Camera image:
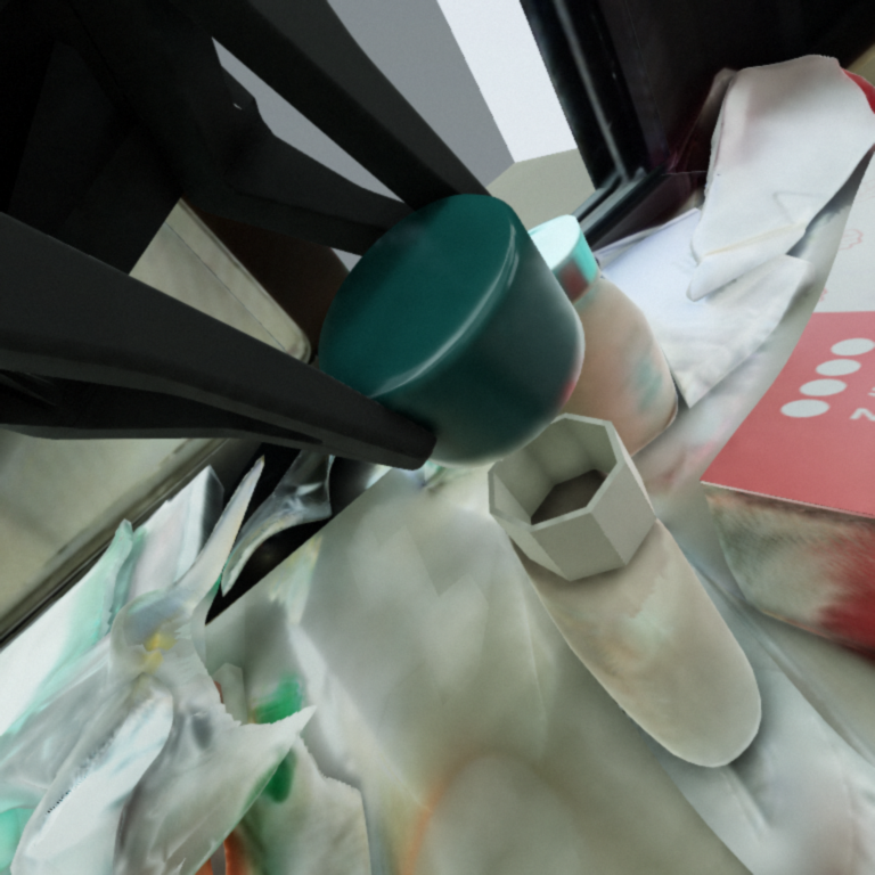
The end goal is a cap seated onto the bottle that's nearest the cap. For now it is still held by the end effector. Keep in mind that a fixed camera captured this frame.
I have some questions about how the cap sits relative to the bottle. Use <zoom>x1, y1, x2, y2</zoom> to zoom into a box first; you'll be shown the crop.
<zoom>230, 80, 740, 590</zoom>
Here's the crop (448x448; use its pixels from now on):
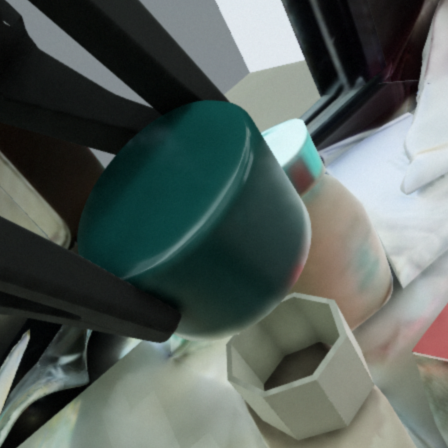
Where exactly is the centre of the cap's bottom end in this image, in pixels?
(221, 257)
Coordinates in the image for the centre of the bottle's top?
(280, 340)
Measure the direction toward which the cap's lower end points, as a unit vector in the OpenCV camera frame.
[0.58, 0.42, 0.70]
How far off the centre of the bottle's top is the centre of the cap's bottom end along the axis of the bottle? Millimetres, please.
26.3 mm
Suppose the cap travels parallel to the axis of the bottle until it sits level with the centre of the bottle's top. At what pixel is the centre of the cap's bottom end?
(278, 340)
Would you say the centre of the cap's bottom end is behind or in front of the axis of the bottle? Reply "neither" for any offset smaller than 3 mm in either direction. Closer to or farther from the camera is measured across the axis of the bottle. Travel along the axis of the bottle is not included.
neither
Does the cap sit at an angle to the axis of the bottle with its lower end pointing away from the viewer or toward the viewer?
Away
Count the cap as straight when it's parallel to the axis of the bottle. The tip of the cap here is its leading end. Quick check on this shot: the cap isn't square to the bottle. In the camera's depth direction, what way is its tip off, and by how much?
Away from the camera, 15°
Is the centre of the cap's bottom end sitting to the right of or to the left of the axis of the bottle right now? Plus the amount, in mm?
Left, 0.2 mm
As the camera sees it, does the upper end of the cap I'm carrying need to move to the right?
Yes
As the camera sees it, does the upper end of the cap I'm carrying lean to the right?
No
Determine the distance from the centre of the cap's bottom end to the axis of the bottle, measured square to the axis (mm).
0.3 mm
